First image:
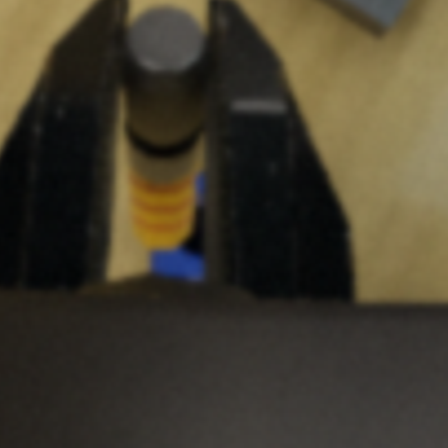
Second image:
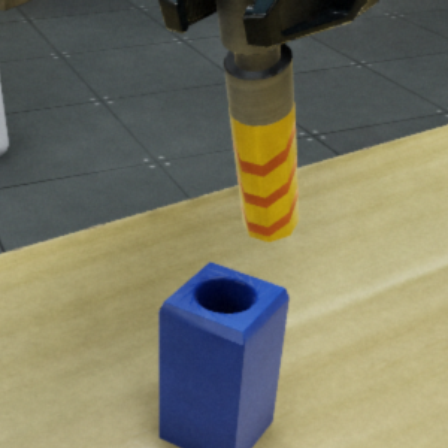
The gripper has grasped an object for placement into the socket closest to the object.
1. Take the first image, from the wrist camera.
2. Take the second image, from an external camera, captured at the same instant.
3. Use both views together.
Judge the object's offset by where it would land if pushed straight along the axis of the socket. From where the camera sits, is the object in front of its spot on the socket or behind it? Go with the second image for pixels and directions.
in front
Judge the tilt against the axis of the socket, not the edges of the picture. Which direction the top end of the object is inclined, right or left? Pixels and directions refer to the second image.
It is inclined to the left.
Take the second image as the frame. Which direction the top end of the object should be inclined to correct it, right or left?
It should be inclined to the right.
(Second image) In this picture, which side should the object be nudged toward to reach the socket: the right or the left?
It should be nudged toward the left.
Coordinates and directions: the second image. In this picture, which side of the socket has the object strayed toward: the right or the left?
It has strayed toward the right.
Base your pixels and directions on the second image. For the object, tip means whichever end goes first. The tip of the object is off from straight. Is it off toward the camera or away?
away
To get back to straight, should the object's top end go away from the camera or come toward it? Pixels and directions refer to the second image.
Away
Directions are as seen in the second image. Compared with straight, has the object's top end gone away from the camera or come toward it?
Toward
